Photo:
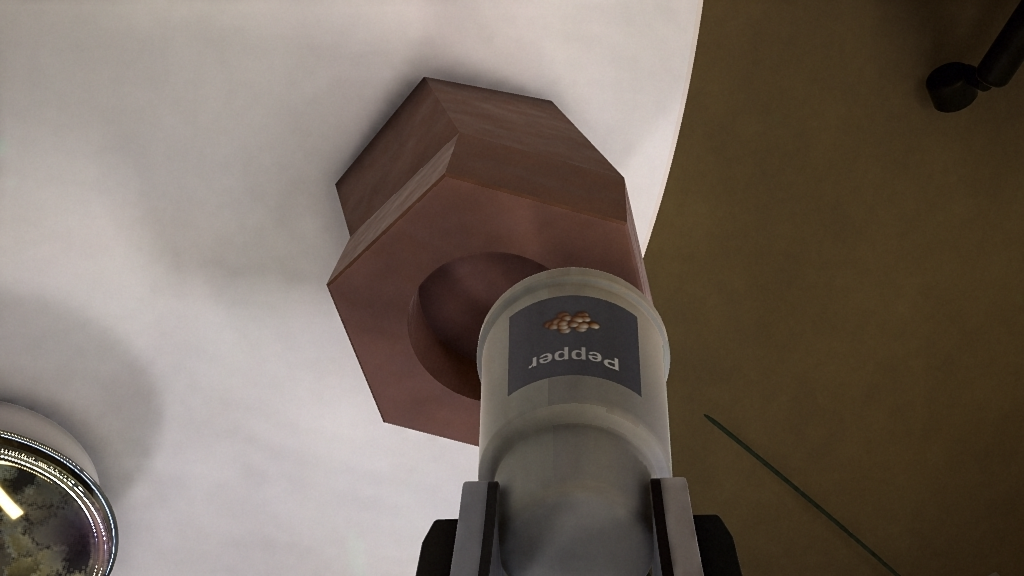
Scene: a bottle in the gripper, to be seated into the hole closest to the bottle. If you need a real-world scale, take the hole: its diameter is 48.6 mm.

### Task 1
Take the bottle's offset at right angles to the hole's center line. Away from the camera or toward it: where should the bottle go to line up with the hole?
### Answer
Away from it

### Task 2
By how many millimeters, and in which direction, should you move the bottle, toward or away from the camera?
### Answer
11 mm away from the camera

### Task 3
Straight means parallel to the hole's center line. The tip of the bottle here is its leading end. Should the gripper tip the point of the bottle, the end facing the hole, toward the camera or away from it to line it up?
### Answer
Toward the camera

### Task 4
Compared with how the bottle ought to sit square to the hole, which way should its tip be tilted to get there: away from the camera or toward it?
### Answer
Toward it

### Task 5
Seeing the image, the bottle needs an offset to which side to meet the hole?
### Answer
The left

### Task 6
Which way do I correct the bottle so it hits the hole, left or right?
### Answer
left

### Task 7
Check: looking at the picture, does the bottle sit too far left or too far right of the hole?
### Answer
Too far right
